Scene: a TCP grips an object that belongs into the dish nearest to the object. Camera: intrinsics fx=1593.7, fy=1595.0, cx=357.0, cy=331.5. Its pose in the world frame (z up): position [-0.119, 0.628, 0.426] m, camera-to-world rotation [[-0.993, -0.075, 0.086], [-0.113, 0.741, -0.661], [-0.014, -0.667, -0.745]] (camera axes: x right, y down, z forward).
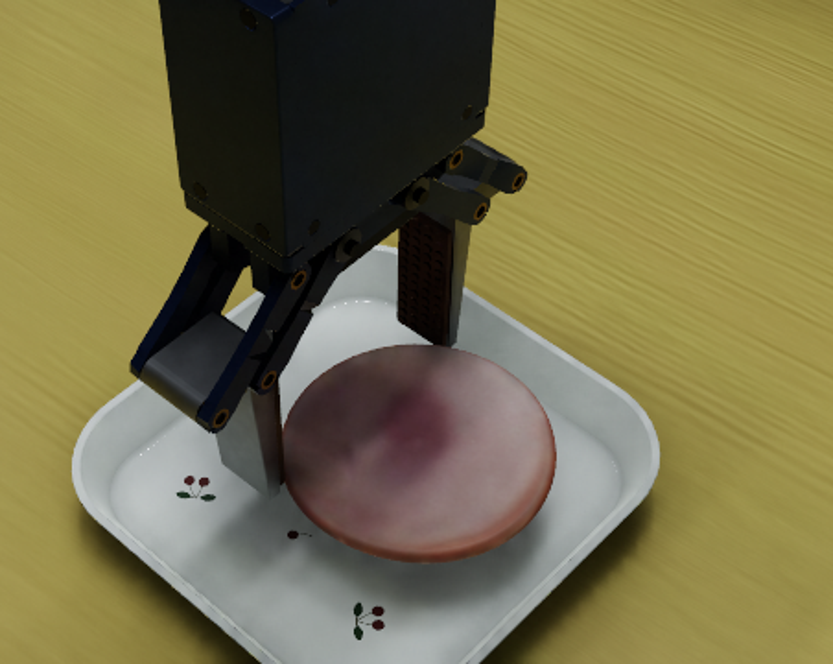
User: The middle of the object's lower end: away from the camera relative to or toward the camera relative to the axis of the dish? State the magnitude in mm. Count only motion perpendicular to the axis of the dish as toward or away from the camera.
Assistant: toward, 4 mm
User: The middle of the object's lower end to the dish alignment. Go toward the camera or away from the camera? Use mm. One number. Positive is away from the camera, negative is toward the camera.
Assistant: 4
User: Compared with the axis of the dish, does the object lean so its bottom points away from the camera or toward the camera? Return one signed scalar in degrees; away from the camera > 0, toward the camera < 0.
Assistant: -1
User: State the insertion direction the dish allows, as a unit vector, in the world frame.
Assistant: [0.00, 0.00, -1.00]
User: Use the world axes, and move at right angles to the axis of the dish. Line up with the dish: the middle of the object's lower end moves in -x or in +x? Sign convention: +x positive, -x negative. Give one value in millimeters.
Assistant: 17
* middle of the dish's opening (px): (365, 451)
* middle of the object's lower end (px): (417, 452)
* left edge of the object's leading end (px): (279, 450)
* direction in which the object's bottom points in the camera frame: [0.00, 0.68, 0.74]
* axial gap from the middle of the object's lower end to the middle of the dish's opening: 5 mm
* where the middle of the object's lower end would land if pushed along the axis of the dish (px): (417, 462)
